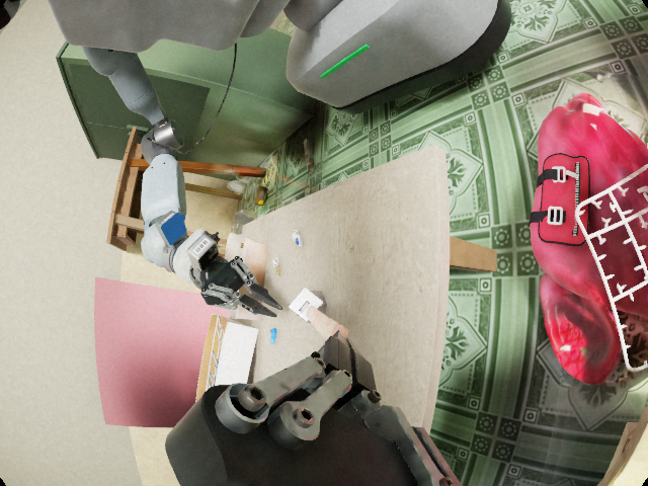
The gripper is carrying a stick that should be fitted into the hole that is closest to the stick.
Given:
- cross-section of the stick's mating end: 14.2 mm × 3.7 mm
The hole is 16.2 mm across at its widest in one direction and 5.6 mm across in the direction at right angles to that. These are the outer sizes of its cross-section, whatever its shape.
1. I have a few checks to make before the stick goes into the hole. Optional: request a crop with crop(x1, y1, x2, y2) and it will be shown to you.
crop(260, 250, 370, 360)
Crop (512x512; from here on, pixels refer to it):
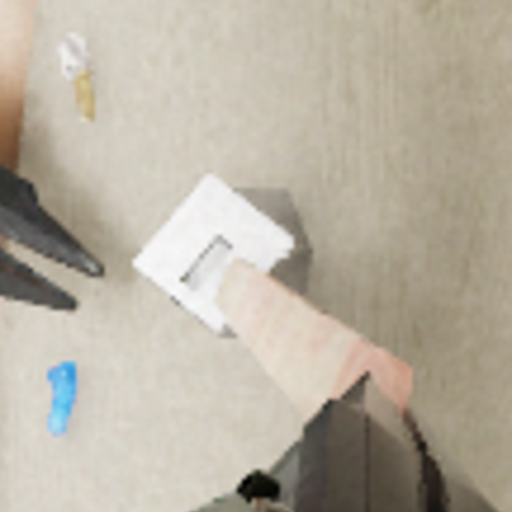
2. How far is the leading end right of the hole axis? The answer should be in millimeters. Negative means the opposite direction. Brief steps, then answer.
Leading end at (229, 281), hole at (206, 262)
Gap along the axis ≈ 2.3 mm
Pushed straight in, it lands at (229, 282)
Its miss has a component of 22.4 px right
Scale that way ≈ 3.85 px/mm
Offset = 22.4 / 3.85 = 5.8 mm
Final answer: 5.8
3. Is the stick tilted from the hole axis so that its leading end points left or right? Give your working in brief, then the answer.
Leading end at (229, 281)
50 mm back along its center line: (252, 302)
If it were straight, that would be at (230, 256)
The difference has a component of 22.3 px right
At about 4.56 px/mm, that's 22.3 / 4.56 = 4.9 mm
Its back end leans asin(4.9 / 50) = 6° that way, so its leading end points left
Final answer: left
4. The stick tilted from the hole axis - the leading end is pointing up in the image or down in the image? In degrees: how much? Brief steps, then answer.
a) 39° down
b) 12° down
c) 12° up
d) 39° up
Leading end at (229, 281)
50 mm back along its center line: (252, 302)
If it were straight, that would be at (230, 256)
The difference has a component of 44.9 px down in the image
At about 4.45 px/mm, that's 44.9 / 4.45 = 10.1 mm
Its back end leans asin(10.1 / 50) = 12° that way, so its leading end points up in the image
Final answer: c
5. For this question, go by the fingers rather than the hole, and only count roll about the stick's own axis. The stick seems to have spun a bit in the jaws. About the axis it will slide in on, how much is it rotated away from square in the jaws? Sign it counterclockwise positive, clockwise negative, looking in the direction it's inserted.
14°
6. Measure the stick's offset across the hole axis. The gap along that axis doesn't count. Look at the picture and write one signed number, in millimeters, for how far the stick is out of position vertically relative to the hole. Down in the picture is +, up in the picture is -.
+5.0 mm
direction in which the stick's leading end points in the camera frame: [-0.15, 0.15, 0.98]
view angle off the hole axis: 7°
